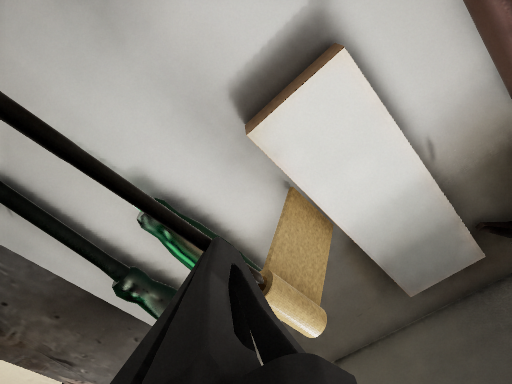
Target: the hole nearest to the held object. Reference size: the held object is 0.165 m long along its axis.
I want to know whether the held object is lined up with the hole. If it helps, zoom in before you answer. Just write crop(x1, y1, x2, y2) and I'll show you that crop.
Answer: crop(220, 230, 320, 330)
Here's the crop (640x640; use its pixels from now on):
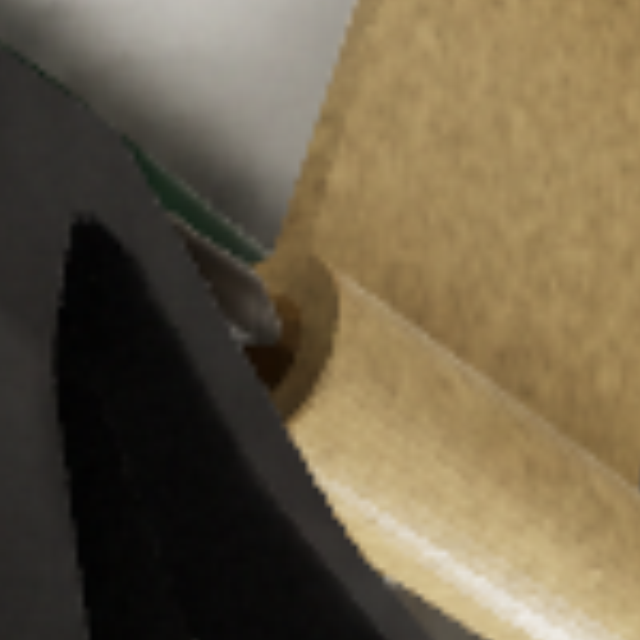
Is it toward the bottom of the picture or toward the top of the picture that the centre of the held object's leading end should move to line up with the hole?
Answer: down
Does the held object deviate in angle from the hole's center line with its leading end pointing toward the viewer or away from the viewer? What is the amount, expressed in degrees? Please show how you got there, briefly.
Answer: Leading end at (271, 334)
10 mm back along its center line: (188, 278)
If it were straight, that would be at (182, 272)
The difference has a component of 7.5 px toward the viewer
At about 7.25 px/mm, that's 7.5 / 7.25 = 1.0 mm
Its back end leans asin(1.0 / 10) = 6° that way, so its leading end points away from the viewer
Answer: away, 6°
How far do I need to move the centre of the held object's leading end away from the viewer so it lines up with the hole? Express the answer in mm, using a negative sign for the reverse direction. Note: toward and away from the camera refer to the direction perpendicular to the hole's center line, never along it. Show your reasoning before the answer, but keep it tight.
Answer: Leading end at (271, 334), hole at (256, 351)
Gap along the axis ≈ 1.4 mm
Pushed straight in, it lands at (284, 342)
Its miss has a component of 18.3 px toward the viewer
Scale that way ≈ 7.59 px/mm
Offset = 18.3 / 7.59 = 2.4 mm
Answer: 2.4
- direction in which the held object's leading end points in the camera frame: [0.64, 0.58, 0.51]
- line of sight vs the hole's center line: 54°
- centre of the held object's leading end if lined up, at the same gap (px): (244, 343)
